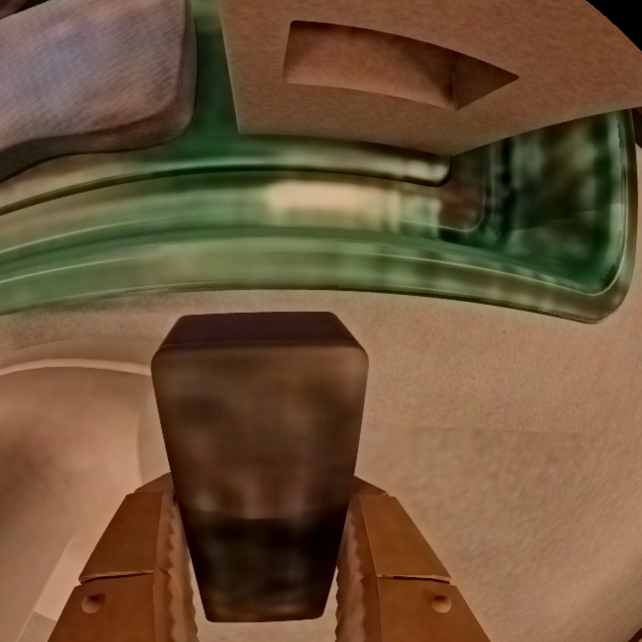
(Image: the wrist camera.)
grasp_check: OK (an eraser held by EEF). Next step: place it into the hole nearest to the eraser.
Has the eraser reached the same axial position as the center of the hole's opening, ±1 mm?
no

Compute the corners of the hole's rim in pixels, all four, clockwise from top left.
(291, 20), (522, 77), (456, 111), (280, 83)

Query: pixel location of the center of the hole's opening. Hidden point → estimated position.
(394, 69)

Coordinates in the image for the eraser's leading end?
(258, 326)

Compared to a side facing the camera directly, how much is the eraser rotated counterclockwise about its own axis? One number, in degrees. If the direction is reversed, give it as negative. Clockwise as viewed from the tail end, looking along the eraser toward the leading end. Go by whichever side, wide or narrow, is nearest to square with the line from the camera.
-1

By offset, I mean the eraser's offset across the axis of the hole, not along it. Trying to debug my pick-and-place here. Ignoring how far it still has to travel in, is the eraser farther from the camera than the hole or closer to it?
Farther

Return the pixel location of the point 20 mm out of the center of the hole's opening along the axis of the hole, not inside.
(397, 140)

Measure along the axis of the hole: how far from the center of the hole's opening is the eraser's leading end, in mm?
68.1 mm

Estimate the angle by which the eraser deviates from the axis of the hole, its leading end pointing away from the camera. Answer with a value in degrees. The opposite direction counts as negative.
-5

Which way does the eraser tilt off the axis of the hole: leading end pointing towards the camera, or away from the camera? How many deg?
5° towards

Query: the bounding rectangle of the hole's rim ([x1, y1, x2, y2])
[280, 20, 522, 111]

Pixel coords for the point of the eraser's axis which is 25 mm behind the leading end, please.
(259, 411)

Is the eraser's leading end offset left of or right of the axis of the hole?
left

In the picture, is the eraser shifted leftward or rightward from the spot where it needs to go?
It's shifted leftward.

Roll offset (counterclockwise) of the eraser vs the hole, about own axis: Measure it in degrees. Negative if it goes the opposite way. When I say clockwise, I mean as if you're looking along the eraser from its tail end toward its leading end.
-1

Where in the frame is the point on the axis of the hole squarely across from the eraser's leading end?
(388, 337)

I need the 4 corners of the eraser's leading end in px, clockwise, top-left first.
(176, 314), (336, 310), (368, 346), (150, 352)
